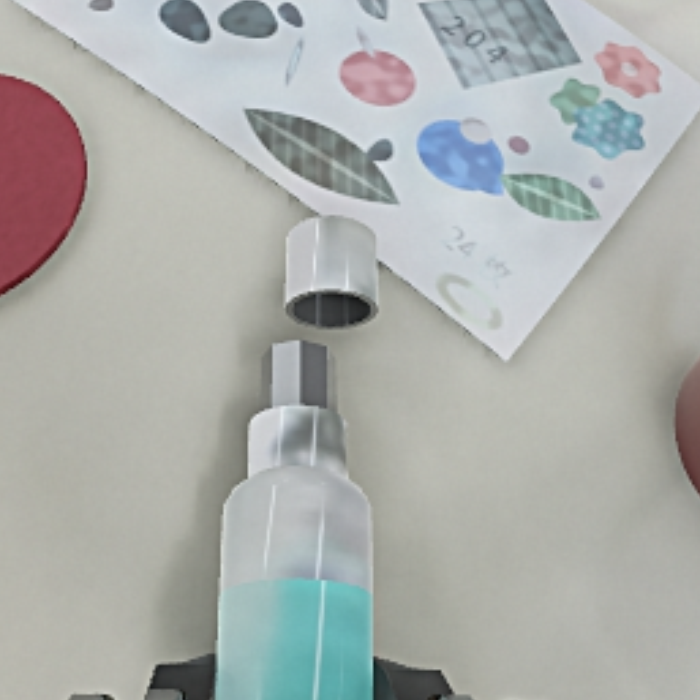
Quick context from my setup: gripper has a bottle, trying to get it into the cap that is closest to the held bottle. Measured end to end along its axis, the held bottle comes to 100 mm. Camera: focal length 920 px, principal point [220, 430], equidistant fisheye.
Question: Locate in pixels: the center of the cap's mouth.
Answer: [331, 310]
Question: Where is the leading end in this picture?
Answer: [298, 358]
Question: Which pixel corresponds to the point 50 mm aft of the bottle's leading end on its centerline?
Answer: [297, 539]
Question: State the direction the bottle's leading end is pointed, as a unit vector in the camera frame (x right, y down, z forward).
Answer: [0.04, -0.91, 0.41]
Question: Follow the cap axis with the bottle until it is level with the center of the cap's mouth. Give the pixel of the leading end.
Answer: [299, 314]
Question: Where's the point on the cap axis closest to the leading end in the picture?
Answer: [331, 355]
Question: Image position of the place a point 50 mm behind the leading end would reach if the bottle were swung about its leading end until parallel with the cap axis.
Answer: [293, 545]
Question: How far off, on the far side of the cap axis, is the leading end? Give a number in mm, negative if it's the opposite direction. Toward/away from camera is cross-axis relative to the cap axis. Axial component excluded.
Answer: 2.7
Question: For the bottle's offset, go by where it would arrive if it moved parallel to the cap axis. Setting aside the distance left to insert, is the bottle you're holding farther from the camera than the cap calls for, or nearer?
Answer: Farther
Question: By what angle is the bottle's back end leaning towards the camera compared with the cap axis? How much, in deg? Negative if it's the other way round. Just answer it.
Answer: 7
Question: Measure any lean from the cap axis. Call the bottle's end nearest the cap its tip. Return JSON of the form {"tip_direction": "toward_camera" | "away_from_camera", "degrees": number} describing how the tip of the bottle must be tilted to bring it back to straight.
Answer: {"tip_direction": "toward_camera", "degrees": 7}
